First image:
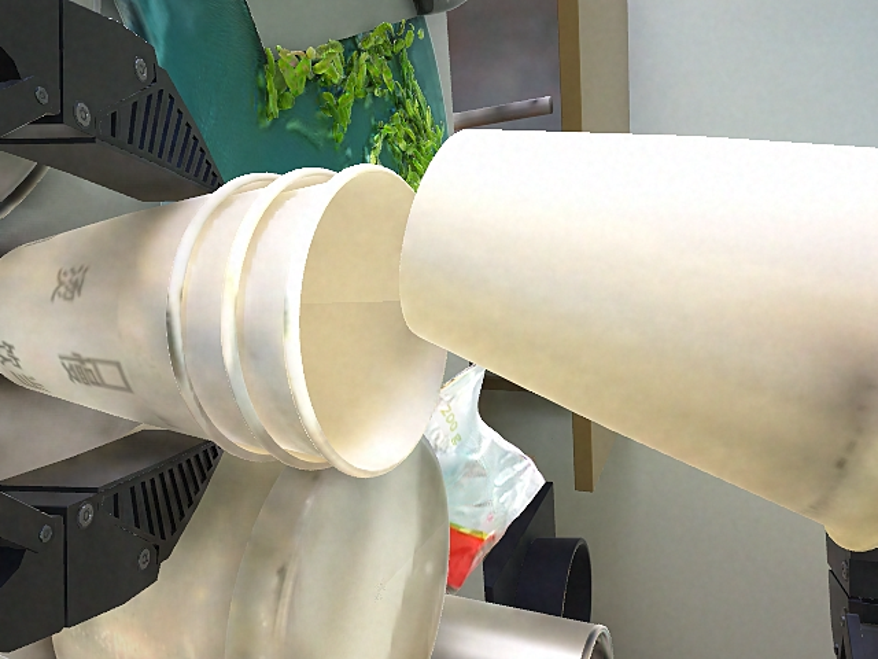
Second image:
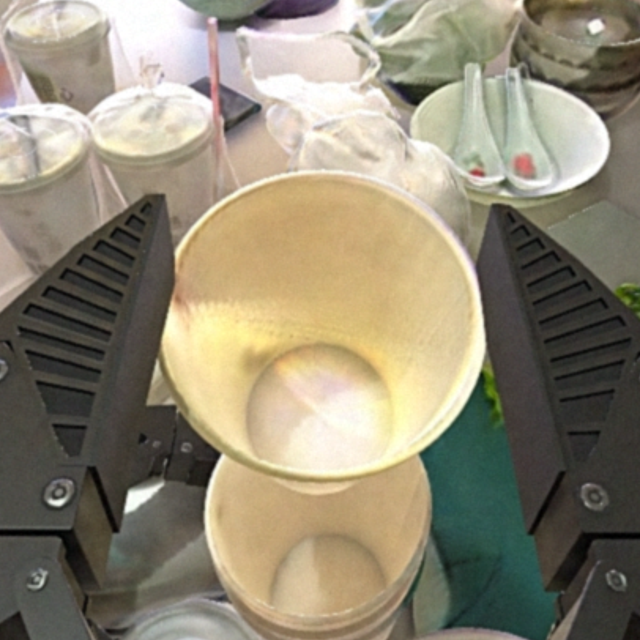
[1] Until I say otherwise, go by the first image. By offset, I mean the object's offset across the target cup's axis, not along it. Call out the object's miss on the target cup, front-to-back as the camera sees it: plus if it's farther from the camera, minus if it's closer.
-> +3 mm
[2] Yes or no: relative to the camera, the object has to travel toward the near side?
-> Yes
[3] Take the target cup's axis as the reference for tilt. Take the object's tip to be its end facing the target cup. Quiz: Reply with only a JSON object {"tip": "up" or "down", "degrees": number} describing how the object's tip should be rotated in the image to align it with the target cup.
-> {"tip": "down", "degrees": 16.0}
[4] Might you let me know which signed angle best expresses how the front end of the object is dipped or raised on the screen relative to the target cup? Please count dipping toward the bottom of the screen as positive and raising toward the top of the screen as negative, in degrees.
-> -16.0°
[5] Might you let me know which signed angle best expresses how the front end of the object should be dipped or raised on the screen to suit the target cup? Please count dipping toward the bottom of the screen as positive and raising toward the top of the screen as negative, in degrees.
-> +16.0°
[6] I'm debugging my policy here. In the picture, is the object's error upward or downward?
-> Upward
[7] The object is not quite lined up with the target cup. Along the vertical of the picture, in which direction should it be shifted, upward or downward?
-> Downward
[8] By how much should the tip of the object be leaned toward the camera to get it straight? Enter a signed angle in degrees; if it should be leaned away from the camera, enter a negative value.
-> -1.6°
